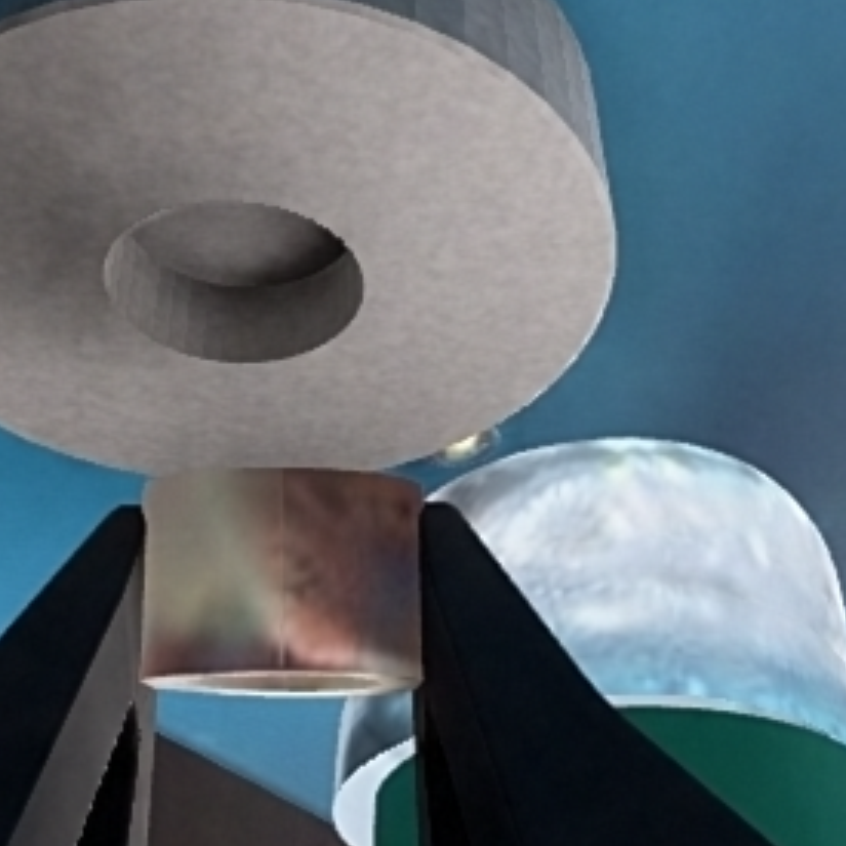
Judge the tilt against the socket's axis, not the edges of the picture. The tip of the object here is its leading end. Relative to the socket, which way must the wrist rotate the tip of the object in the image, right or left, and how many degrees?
Right, 1.8 degrees

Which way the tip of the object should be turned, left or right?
It should be turned to the right.

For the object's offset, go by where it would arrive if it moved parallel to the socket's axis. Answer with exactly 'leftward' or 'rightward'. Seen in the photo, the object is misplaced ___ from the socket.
rightward

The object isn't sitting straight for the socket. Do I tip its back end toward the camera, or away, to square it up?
Toward
